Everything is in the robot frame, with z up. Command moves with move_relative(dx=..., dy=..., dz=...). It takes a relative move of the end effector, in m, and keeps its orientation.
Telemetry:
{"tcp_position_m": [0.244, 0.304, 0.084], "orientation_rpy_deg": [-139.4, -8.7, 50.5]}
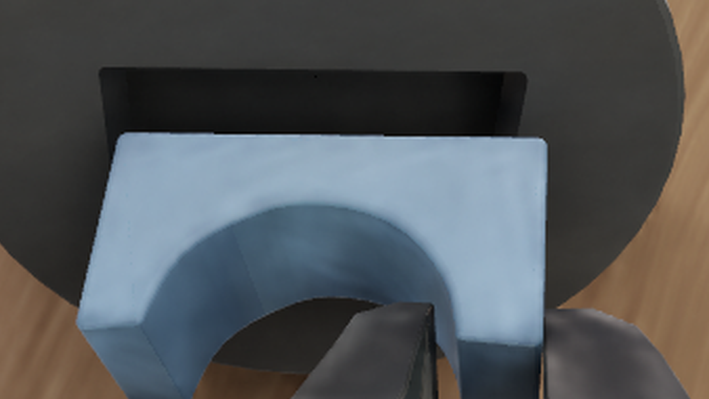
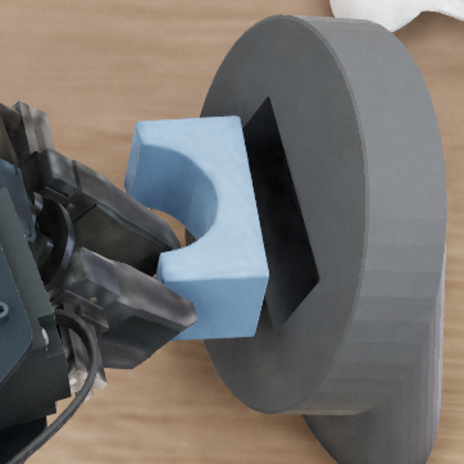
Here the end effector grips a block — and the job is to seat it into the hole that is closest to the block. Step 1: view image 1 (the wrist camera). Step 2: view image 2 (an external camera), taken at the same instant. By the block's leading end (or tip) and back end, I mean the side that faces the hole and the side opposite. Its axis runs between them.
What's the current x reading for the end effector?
0.244 m
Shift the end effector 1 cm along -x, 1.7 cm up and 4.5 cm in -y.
move_relative(dx=-0.010, dy=-0.045, dz=0.017)
